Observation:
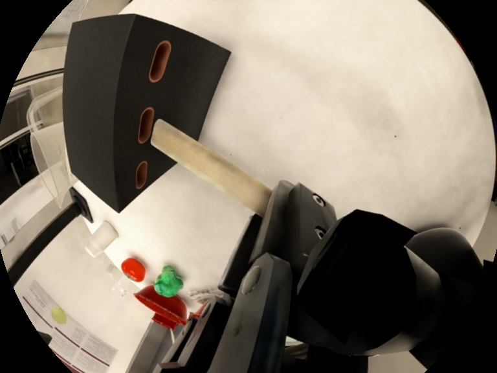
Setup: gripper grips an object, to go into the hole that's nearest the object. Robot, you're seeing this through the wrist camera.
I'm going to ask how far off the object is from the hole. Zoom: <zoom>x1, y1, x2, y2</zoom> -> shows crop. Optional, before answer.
<zoom>120, 50, 290, 220</zoom>
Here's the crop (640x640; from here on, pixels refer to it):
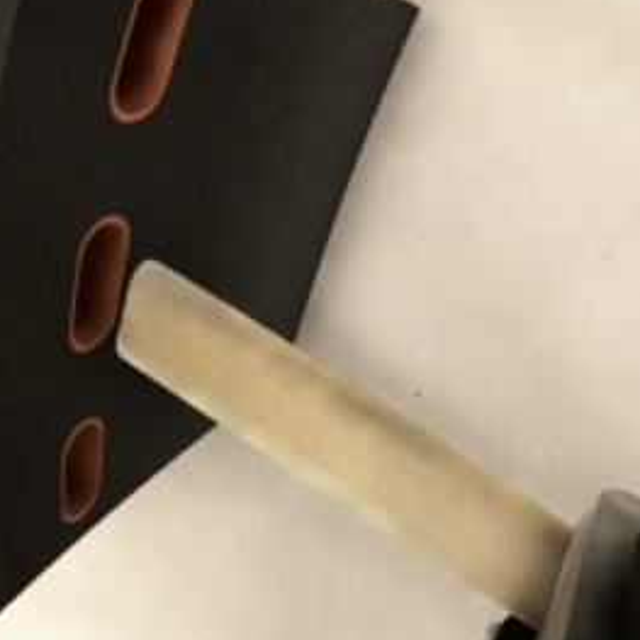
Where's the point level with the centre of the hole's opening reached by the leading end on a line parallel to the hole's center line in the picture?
(112, 296)
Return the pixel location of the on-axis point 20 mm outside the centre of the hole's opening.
(236, 352)
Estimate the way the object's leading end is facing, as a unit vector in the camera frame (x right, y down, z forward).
[-0.84, -0.54, -0.05]
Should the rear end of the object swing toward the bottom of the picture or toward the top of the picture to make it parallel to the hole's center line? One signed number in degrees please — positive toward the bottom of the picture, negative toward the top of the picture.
-6
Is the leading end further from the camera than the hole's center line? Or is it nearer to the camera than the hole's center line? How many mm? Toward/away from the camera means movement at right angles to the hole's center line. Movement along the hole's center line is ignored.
further, 3.7 mm
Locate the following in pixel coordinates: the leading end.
(132, 306)
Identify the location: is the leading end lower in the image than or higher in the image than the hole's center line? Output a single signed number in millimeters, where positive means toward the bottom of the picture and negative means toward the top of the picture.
0.5
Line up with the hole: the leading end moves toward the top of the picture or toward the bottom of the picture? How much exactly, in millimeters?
up, 0.5 mm
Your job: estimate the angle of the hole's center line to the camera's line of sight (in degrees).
54 deg
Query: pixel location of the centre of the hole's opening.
(98, 285)
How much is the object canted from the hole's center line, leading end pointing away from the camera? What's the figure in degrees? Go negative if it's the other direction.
0
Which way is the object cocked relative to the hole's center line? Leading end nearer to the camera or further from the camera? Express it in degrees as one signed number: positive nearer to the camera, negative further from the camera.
0
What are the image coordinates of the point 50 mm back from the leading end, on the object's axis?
(495, 543)
